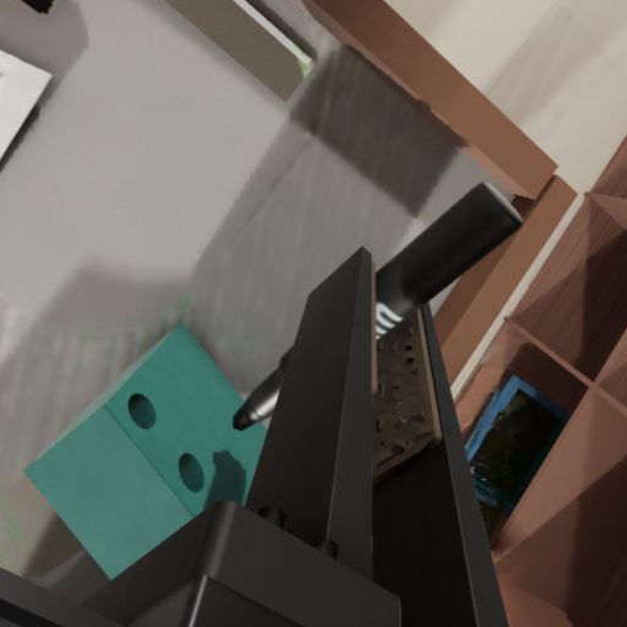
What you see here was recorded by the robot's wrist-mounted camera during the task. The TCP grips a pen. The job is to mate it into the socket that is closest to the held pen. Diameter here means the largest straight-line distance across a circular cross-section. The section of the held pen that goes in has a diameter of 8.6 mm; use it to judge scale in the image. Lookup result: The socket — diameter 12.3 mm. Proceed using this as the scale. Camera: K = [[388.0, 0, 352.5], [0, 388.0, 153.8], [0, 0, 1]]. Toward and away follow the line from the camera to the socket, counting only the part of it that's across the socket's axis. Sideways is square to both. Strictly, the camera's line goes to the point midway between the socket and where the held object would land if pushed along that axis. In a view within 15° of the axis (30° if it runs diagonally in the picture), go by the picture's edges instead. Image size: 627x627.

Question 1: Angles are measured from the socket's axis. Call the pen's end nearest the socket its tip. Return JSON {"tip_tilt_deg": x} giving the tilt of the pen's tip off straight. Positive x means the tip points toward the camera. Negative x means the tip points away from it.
{"tip_tilt_deg": -25}
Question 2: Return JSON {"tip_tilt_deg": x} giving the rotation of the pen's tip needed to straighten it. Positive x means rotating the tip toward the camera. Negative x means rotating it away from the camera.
{"tip_tilt_deg": 25}
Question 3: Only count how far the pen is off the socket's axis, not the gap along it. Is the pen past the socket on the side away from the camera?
Yes
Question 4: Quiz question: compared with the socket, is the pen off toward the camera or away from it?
Away from it
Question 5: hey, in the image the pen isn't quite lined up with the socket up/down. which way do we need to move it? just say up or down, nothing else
down
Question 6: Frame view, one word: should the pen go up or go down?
down
